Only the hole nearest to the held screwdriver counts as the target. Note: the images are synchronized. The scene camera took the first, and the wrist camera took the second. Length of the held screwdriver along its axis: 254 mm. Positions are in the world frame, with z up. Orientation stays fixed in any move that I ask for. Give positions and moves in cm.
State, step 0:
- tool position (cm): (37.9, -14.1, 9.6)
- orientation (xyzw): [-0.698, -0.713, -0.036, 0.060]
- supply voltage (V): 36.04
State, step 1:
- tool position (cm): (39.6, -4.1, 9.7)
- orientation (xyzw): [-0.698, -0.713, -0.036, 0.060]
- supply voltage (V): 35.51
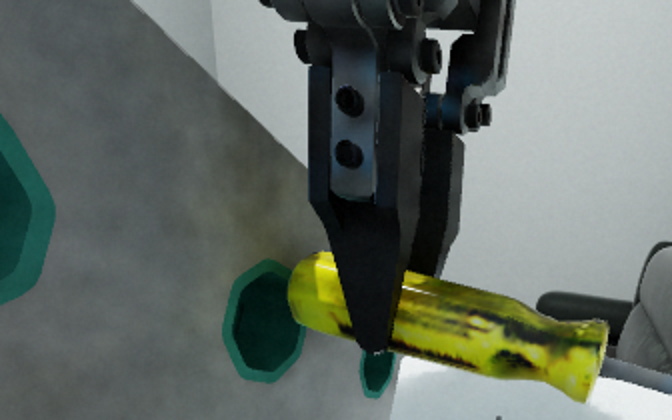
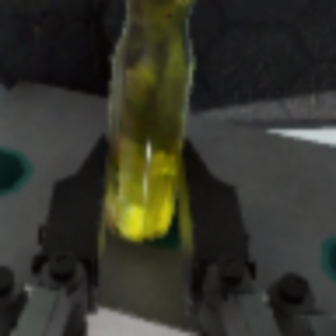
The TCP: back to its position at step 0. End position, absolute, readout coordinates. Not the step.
(37.9, -14.1, 9.6)
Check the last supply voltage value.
35.51 V
